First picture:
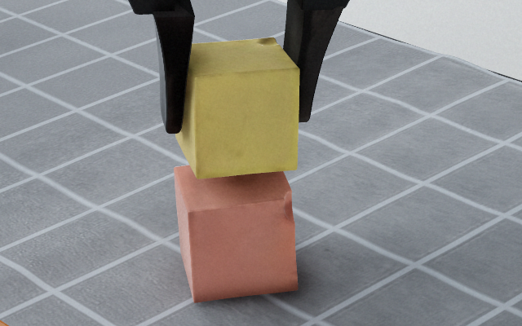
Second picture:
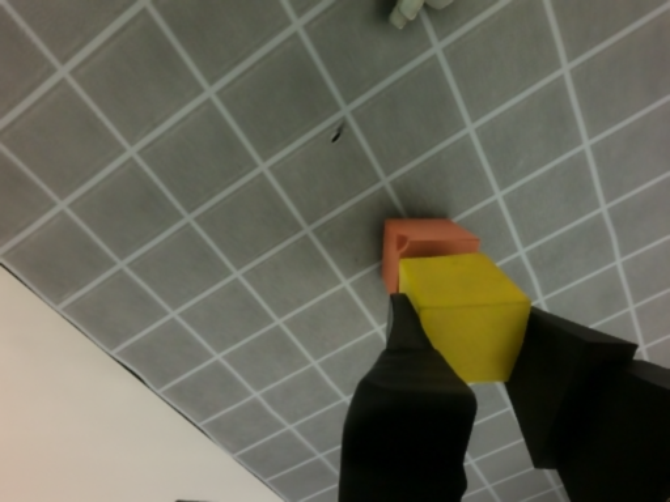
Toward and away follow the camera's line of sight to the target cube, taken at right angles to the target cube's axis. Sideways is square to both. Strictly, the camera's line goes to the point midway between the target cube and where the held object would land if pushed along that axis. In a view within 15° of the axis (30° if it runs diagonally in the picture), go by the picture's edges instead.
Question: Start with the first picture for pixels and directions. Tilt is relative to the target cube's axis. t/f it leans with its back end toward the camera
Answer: false

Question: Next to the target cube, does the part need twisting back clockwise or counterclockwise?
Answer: clockwise

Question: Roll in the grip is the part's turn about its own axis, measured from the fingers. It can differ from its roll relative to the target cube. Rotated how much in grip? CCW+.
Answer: +6°

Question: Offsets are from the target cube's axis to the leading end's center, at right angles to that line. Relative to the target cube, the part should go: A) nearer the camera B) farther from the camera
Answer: A

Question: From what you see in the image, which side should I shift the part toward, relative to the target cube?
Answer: The left

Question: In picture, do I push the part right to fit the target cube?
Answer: No

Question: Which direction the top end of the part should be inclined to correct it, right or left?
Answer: It should be inclined to the left.

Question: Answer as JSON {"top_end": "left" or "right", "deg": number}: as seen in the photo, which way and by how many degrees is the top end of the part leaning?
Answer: {"top_end": "right", "deg": 5}

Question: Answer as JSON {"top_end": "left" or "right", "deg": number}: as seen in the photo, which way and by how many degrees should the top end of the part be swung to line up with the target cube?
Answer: {"top_end": "left", "deg": 5}
